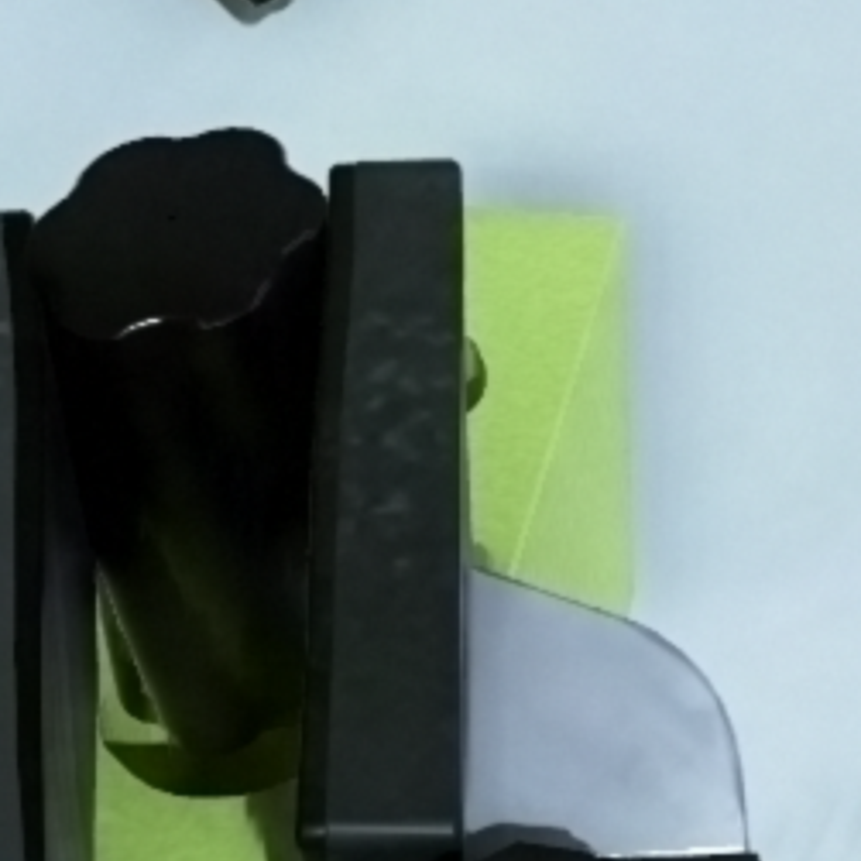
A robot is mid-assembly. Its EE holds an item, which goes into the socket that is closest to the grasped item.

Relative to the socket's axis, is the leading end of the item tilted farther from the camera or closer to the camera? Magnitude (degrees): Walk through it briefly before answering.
If it were straight, the item would be seen about 46° from end-on
It's seen about 33° from end-on
Its tail end leans 46 - 33 = 13° closer to the camera, so its leading end points farther from the camera
So: 13° farther

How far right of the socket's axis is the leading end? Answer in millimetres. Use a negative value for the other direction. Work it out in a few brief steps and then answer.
Leading end at (237, 657), socket at (235, 690)
Gap along the axis ≈ 3.0 mm
Pushed straight in, it lands at (242, 690)
Its miss has a component of 7.0 px right
Scale that way ≈ 15.01 px/mm
Offset = 7.0 / 15.01 = 0.5 mm
So: 0.5

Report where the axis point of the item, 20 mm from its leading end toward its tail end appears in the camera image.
(202, 471)

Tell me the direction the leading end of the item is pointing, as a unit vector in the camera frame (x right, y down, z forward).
[0.05, 0.71, 0.70]

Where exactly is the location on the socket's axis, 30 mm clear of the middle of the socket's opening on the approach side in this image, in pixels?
(173, 325)

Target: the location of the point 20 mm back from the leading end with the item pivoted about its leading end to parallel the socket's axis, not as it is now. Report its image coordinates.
(196, 418)
